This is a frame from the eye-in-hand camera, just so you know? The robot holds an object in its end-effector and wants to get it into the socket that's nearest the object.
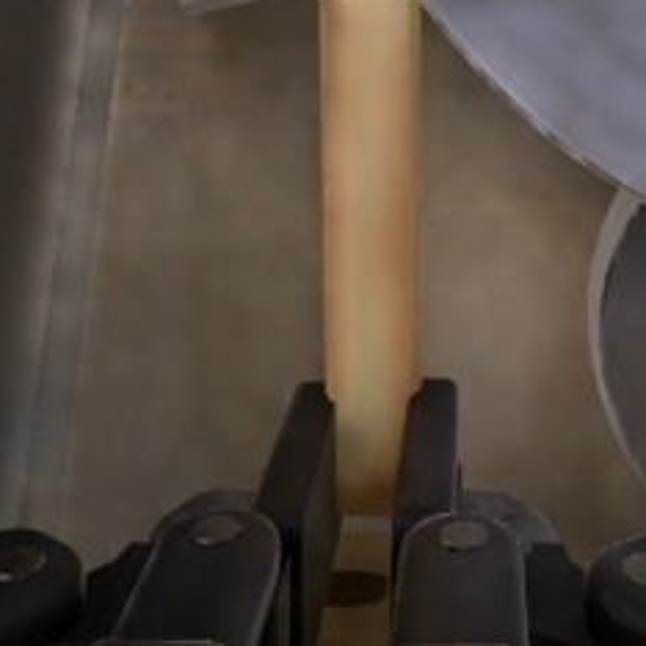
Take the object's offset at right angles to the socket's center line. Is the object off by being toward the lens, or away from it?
Away from the lens, 3 mm.
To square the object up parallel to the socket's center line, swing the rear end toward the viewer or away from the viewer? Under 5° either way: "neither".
away
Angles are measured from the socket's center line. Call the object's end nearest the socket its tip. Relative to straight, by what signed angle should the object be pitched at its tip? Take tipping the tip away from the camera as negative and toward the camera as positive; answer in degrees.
+13.6°
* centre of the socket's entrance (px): (334, 587)
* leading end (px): (374, 497)
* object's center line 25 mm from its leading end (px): (377, 326)
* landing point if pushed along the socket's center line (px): (373, 578)
